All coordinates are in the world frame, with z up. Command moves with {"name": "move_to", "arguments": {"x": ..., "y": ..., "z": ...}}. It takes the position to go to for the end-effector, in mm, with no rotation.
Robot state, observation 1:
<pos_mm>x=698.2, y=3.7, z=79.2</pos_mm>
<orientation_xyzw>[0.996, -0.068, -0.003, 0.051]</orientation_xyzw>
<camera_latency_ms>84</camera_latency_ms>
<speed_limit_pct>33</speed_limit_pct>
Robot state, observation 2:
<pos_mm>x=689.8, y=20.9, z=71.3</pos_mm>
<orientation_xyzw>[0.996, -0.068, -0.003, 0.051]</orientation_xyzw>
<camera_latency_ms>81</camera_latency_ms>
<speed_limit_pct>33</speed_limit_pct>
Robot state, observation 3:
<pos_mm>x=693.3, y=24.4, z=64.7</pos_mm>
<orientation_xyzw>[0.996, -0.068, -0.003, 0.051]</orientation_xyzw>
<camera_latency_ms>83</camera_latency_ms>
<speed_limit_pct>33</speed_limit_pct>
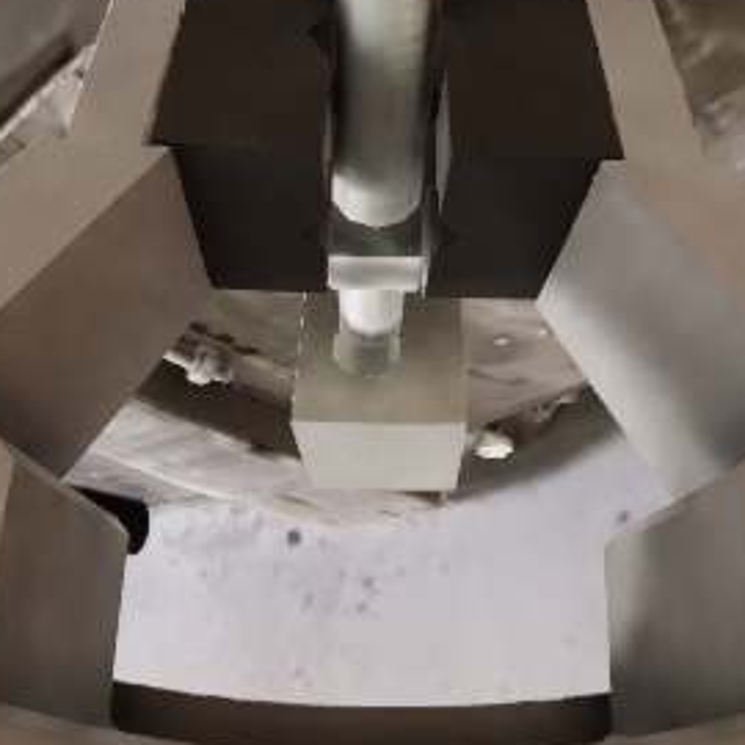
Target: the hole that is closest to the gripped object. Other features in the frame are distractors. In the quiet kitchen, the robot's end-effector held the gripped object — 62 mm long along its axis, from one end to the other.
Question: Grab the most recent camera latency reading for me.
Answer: 83 ms
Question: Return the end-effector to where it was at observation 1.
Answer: {"name": "move_to", "arguments": {"x": 698.2, "y": 3.7, "z": 79.2}}
